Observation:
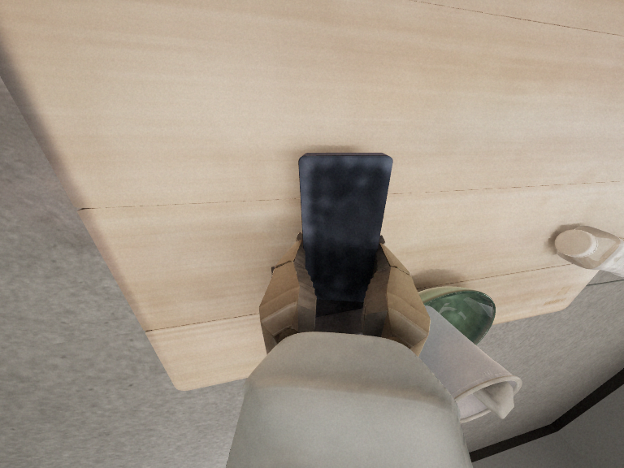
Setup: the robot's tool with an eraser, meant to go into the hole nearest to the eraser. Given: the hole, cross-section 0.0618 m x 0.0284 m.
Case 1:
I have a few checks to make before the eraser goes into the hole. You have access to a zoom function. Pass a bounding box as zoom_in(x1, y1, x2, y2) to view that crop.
zoom_in(240, 130, 460, 350)
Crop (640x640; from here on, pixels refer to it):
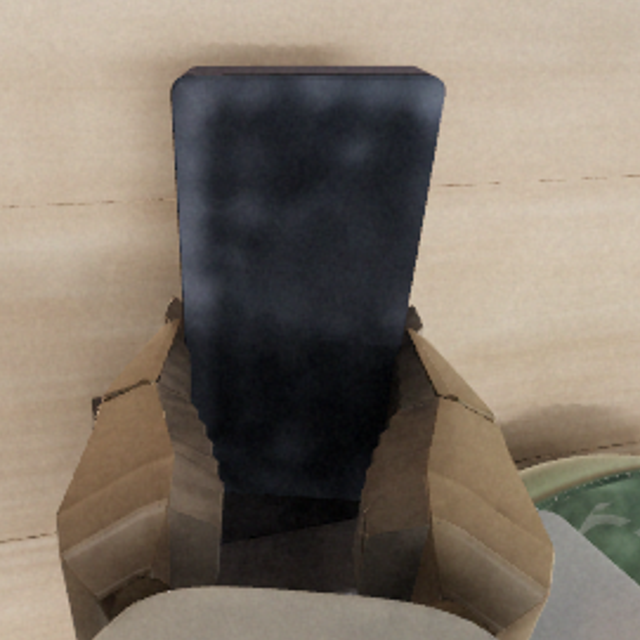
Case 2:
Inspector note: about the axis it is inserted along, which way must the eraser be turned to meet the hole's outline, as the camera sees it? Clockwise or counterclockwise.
counterclockwise
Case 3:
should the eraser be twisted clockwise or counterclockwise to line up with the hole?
counterclockwise
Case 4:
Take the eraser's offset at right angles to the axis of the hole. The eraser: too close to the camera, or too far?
Too far
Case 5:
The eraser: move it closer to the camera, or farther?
Closer
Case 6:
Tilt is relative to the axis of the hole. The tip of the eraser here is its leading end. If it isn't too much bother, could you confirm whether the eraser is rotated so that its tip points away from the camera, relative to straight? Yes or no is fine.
No
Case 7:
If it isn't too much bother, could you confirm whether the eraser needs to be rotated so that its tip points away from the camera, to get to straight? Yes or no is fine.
Yes
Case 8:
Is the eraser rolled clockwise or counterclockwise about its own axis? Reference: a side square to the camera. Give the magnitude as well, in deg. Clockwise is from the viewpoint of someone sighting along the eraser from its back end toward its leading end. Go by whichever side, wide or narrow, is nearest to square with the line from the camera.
3 degrees counterclockwise
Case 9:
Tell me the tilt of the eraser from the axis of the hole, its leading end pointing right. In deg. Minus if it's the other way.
+1
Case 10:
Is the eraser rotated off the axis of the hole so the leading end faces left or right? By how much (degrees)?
1 degree right
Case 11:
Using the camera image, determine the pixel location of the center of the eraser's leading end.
(282, 470)
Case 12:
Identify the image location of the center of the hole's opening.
(281, 496)
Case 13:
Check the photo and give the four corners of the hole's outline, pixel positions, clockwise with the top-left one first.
(182, 481), (350, 452), (386, 512), (199, 548)
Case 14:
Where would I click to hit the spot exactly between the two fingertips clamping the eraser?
(288, 341)
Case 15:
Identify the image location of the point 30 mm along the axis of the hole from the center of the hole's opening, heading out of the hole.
(286, 427)
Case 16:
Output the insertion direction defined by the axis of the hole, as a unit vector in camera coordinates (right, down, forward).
[0.00, 0.86, 0.50]
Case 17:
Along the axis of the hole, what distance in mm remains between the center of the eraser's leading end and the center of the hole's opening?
4 mm
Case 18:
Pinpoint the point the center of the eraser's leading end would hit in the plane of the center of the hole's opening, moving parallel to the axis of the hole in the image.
(281, 479)
